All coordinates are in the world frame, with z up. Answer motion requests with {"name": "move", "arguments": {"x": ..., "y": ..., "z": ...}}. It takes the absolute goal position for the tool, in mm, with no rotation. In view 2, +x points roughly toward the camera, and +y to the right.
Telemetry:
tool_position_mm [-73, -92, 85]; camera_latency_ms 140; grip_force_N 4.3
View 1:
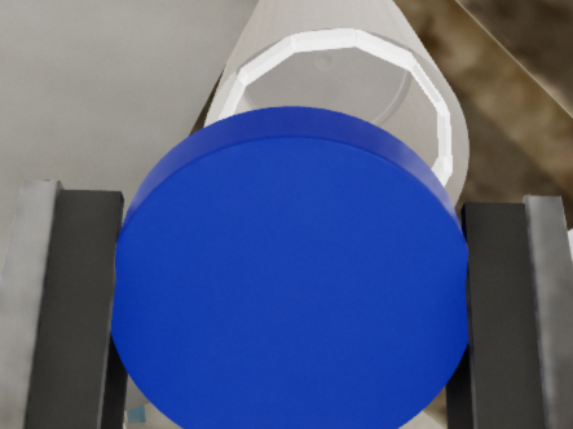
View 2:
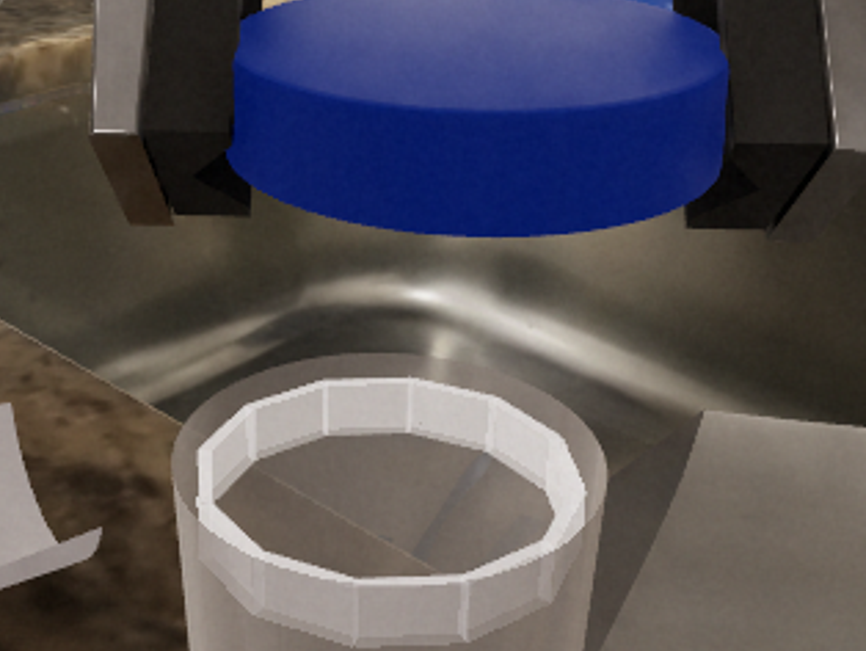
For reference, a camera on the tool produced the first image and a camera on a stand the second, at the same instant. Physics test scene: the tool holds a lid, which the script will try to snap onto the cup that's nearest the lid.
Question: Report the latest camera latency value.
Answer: 140 ms
